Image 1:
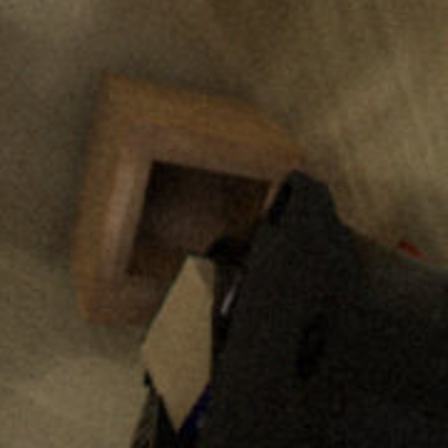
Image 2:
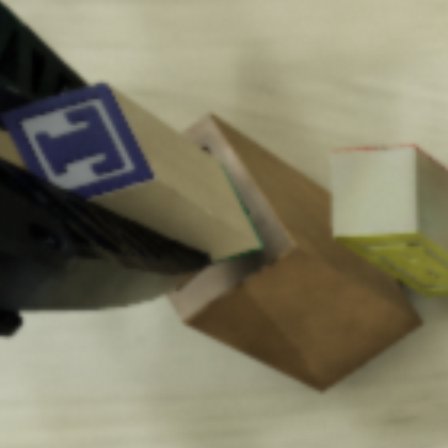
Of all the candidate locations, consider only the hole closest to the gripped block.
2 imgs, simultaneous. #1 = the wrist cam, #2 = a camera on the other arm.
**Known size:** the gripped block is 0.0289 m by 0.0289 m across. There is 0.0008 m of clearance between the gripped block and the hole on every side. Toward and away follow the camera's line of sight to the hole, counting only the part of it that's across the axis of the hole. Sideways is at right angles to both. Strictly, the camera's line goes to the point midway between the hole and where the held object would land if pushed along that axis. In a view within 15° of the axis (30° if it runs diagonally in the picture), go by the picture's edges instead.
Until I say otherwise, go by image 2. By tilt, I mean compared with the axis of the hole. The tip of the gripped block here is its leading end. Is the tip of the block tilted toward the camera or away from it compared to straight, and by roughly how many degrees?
Away from the camera, 8°
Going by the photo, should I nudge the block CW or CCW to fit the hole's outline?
Nudge it 10° CCW.
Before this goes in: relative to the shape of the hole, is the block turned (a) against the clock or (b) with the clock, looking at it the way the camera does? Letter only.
b
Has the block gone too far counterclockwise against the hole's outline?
No
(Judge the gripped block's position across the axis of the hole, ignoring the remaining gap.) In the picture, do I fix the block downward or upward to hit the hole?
Fix it upward in the picture.
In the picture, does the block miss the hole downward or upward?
It misses downward in the picture.
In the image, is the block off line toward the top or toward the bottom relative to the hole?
Toward the bottom
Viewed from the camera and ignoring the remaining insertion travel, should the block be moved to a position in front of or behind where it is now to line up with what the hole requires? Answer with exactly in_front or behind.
behind
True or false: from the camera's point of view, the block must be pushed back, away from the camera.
True
